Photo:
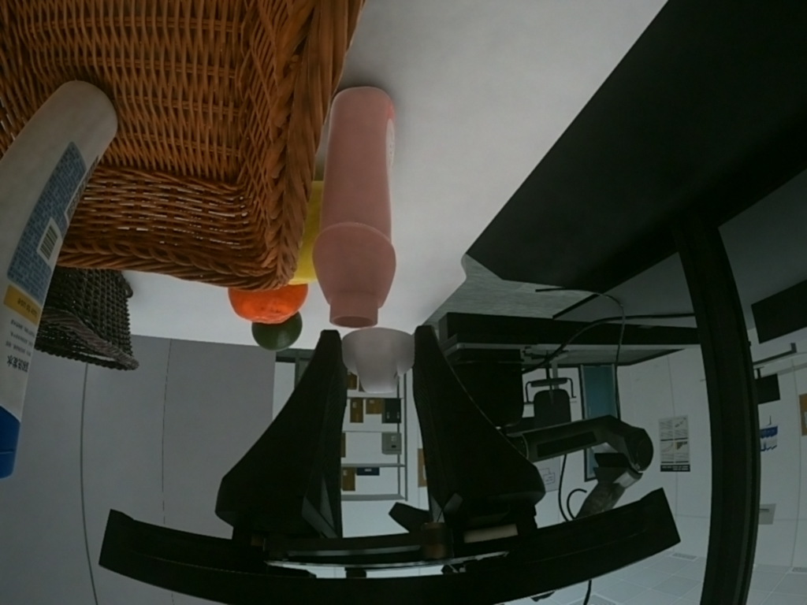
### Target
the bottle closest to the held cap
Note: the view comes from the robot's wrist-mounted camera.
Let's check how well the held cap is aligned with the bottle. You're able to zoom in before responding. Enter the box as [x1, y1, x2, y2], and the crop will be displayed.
[270, 290, 470, 490]
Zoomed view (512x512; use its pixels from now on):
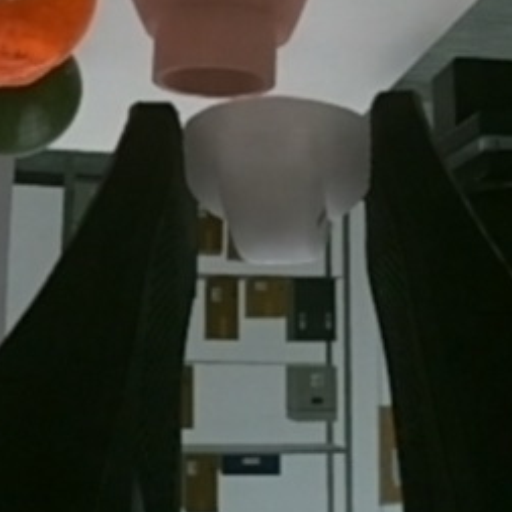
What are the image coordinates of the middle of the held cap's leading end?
(278, 131)
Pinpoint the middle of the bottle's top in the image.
(214, 82)
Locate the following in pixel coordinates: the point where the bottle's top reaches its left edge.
(151, 81)
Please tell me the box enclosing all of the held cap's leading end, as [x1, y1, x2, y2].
[182, 91, 374, 163]
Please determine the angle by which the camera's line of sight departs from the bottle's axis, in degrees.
74
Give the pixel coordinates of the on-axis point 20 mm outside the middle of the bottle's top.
(210, 213)
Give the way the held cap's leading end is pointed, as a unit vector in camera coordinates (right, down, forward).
[-0.02, -0.88, 0.47]
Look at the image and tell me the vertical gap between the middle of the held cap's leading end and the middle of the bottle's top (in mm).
8
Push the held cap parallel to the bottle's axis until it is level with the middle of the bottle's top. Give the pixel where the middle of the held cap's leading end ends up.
(279, 78)
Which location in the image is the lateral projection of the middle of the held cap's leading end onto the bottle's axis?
(212, 134)
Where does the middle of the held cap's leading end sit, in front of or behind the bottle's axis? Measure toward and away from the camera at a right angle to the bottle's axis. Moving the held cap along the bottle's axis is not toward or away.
in front
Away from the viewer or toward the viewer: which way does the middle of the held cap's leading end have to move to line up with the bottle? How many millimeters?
3 mm away
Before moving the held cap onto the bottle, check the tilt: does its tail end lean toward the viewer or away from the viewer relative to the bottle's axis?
toward
